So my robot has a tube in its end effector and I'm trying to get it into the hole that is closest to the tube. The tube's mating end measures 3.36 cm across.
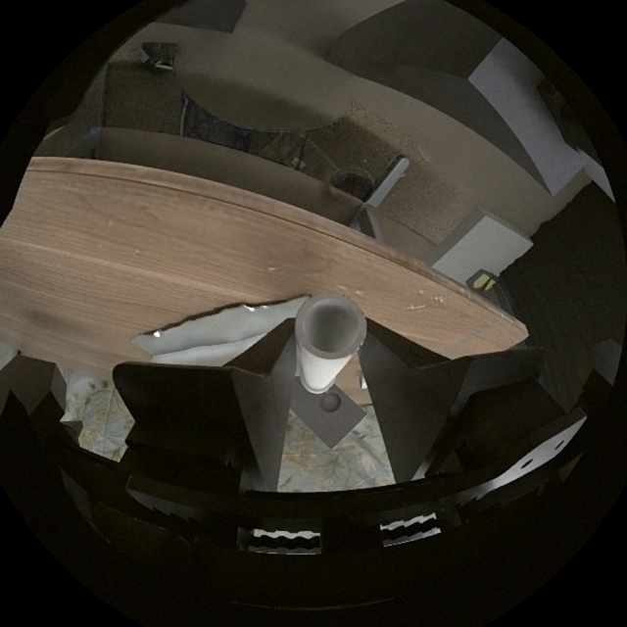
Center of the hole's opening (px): (330, 401)
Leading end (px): (317, 377)
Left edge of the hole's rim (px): (318, 401)
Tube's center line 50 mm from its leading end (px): (318, 372)
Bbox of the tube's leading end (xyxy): [301, 362, 332, 393]
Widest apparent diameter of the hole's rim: 22 px
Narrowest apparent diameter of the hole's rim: 21 px
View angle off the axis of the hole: 11°
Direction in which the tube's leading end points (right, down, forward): [-0.01, 0.36, 0.93]
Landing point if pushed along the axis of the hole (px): (324, 399)
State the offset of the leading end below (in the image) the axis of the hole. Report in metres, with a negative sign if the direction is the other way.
-0.0038
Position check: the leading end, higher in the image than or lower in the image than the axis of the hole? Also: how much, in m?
Higher, 0.0038 m
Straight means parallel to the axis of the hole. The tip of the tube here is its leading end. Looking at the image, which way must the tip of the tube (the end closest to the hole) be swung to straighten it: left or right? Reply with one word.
right
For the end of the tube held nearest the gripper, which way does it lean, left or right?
right
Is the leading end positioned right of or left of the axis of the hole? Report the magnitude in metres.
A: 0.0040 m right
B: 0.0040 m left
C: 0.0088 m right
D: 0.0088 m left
D
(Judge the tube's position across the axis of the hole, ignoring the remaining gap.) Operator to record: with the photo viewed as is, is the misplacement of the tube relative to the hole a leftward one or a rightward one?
Leftward
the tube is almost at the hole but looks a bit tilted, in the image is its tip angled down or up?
its tip is angled up.
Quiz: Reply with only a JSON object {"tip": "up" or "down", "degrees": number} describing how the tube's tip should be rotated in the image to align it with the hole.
{"tip": "down", "degrees": 10}
